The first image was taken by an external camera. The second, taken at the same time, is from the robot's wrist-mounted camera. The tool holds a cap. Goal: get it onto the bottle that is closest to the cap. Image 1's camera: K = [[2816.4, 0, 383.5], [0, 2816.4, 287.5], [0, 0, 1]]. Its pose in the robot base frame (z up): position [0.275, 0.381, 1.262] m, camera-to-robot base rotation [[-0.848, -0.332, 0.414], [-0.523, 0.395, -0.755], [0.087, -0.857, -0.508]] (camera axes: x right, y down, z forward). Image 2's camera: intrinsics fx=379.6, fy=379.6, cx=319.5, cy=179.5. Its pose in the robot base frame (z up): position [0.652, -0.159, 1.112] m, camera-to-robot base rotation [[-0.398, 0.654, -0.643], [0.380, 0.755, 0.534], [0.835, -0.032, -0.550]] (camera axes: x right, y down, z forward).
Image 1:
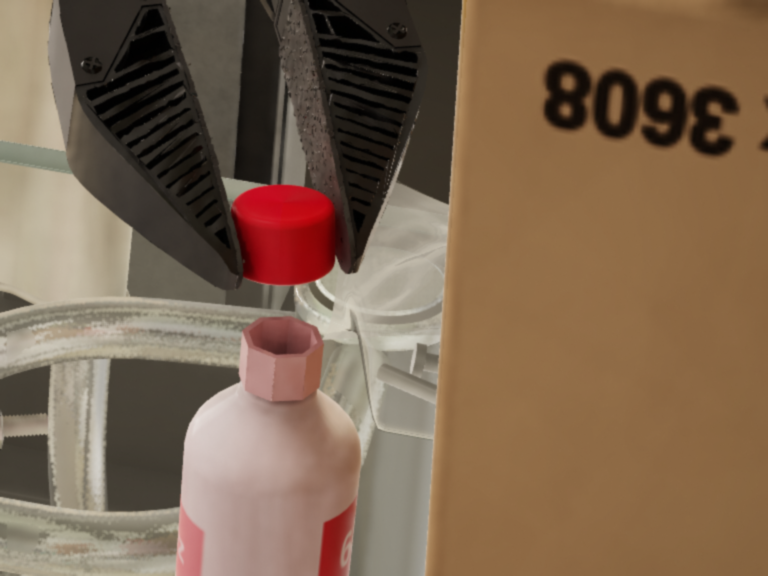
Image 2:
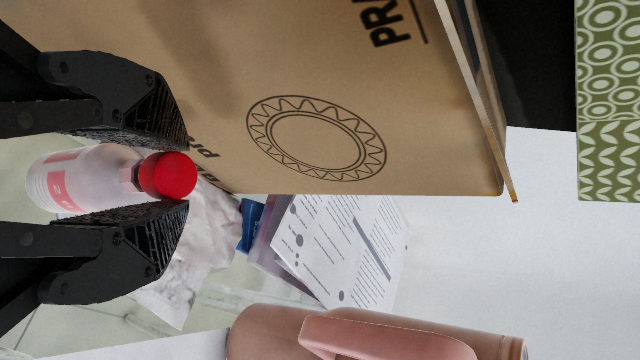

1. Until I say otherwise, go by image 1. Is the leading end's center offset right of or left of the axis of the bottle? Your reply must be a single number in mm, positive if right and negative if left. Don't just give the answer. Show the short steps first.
Leading end at [282, 265], bottle at [283, 336]
Gap along the axis ≈ 17.1 mm
Pushed straight on, it lands at [276, 329]
Its miss has a component of 7.3 px left
Scale that way ≈ 4.38 px/mm
Offset = 7.3 / 4.38 = 1.7 mm
Final answer: -1.7

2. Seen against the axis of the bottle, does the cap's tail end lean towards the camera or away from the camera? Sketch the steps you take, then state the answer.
Leading end at [282, 265]
10 mm back along its center line: [282, 225]
If it were straight, that would be at [285, 227]
The difference has a component of 2.0 px away from the camera
At about 2.19 px/mm, that's 2.0 / 2.19 = 0.9 mm
Its tail end leans asin(0.9 / 10) = 5° that way, so its leading end points towards the camera
Final answer: away

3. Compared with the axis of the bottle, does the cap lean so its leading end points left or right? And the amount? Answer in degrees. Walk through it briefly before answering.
Leading end at [282, 265]
10 mm back along its center line: [282, 225]
If it were straight, that would be at [285, 227]
The difference has a component of 2.4 px left
At about 4.46 px/mm, that's 2.4 / 4.46 = 0.5 mm
Its tail end leans asin(0.5 / 10) = 3° that way, so its leading end points right
Final answer: right, 3°

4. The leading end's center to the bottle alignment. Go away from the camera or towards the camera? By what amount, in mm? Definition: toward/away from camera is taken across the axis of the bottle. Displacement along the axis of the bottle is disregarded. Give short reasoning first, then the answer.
Image 1: leading end at [282, 265], bottle at [283, 336]
Image 2: leading end at [161, 175], bottle at [147, 175]
Let g be the gap along the axis, d the offset away from image 1's camera, and s the offset to the right in image 1
s ≈ -1.7 mm
In image 1 it looks 16.0 mm out along the axis: 0.85 g + 0.53 d = 16.0
In image 2 it looks 6.4 mm out along the axis: 0.53 g - 0.78 d + 0.32 s = 6.4
Solving: g = 17.1 mm, d = 2.7 mm
Final answer: towards, 2.7 mm
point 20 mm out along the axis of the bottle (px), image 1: [289, 261]
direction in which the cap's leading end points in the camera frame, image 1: [-0.03, 0.90, 0.43]
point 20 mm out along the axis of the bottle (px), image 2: [170, 174]
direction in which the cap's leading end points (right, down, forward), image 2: [-0.77, 0.01, 0.63]
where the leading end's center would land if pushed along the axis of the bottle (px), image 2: [141, 177]
